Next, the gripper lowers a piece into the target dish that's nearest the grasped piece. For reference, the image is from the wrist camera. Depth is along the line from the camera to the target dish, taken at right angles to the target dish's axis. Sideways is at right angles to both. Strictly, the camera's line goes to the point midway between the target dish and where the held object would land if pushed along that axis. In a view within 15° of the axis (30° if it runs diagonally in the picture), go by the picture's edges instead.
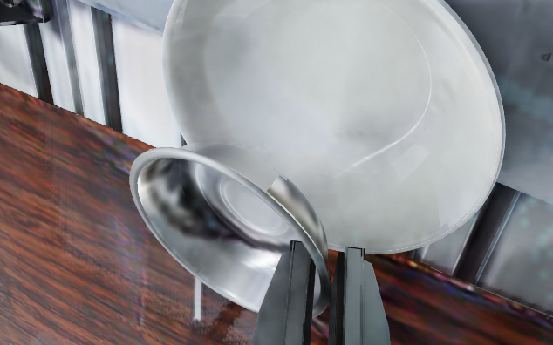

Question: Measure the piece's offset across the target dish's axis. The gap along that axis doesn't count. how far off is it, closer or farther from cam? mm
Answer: farther, 24 mm
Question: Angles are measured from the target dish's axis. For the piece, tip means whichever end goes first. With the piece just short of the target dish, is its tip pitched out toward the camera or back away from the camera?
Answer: Out toward the camera
